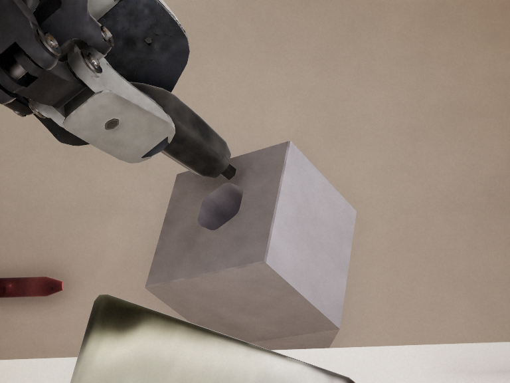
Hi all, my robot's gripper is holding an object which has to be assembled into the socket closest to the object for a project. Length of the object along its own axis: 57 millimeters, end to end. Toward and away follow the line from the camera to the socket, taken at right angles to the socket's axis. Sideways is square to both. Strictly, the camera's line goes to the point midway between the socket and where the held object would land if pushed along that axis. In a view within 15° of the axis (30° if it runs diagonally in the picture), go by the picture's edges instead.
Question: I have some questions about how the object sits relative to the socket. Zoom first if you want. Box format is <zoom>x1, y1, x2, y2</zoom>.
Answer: <zoom>150, 90, 310, 250</zoom>
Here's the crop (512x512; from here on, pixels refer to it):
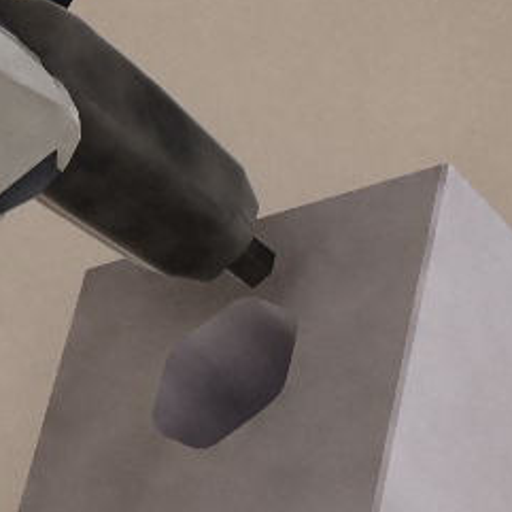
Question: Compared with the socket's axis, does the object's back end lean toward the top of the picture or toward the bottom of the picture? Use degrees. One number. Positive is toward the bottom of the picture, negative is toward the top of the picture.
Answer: 5
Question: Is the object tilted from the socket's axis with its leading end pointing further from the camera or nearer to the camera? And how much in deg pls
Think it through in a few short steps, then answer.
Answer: If it were straight, the object would be seen about 54° from end-on
It's seen about 56° from end-on
Its back end leans 56 - 54 = 2° further from the camera, so its leading end points nearer to the camera
Answer: 2 degrees nearer
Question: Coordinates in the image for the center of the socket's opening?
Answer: (224,371)
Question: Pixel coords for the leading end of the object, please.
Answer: (257,267)
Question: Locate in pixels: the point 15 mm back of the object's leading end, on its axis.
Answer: (170,199)
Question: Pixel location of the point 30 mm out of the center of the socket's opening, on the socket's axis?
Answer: (60,222)
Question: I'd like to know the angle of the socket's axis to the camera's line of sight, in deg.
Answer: 53
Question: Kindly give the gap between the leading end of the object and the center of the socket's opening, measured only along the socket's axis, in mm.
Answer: 2.7
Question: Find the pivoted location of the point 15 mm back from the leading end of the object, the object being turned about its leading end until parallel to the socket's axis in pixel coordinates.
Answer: (179,192)
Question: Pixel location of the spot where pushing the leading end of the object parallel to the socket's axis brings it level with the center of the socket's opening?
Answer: (271,280)
